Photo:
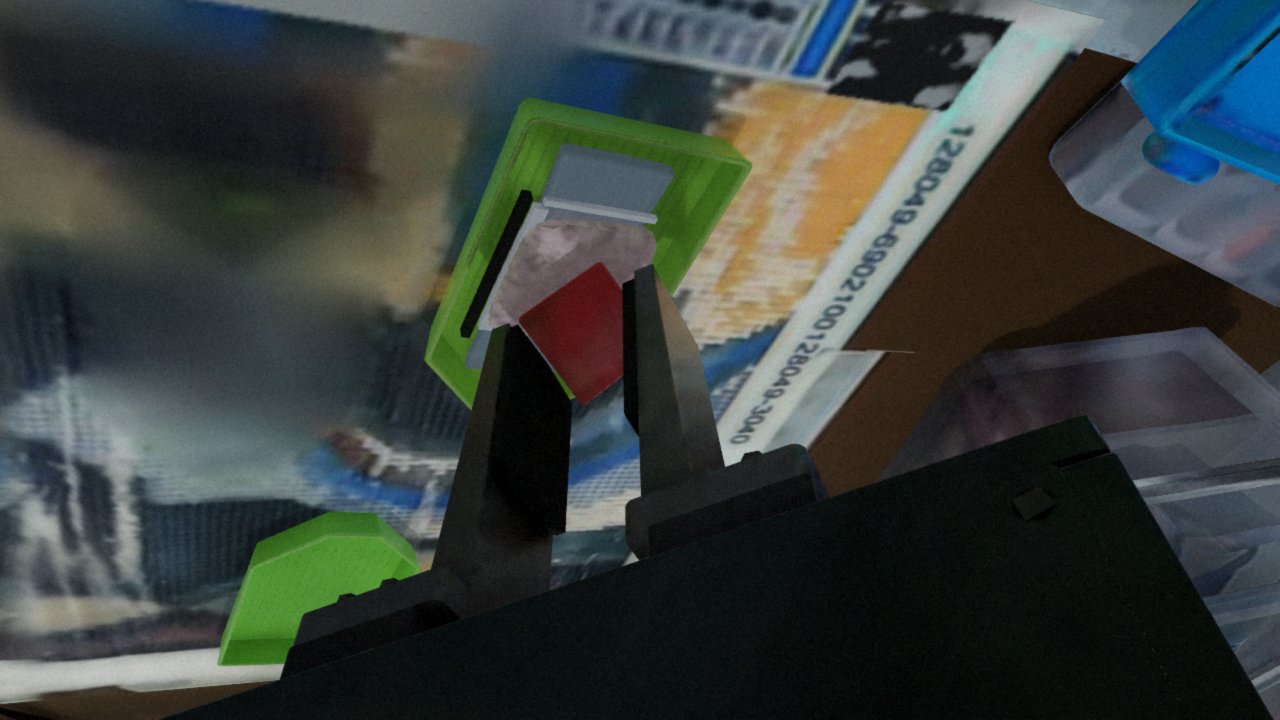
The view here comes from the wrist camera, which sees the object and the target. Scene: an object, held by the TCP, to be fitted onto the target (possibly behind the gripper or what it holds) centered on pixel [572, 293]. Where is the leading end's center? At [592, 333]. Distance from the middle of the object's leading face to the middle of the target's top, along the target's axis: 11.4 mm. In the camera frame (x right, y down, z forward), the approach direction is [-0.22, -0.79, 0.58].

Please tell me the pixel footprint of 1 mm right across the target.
4.6
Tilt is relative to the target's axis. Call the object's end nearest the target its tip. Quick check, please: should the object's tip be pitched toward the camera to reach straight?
Yes
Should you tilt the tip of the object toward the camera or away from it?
toward
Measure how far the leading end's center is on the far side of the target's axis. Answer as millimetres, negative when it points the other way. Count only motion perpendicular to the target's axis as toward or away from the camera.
0.7
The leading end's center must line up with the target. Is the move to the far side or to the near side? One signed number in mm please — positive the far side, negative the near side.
-0.7
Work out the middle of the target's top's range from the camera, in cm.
21.2 cm
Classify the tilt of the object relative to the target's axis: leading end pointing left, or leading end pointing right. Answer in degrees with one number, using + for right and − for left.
13.8
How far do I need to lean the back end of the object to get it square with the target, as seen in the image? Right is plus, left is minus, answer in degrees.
13.8°
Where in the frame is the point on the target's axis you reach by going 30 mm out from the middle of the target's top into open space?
[600, 405]
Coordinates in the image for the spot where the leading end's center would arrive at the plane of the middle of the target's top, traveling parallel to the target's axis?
[582, 293]
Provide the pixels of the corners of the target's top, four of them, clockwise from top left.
[537, 231], [661, 250], [602, 345], [488, 334]
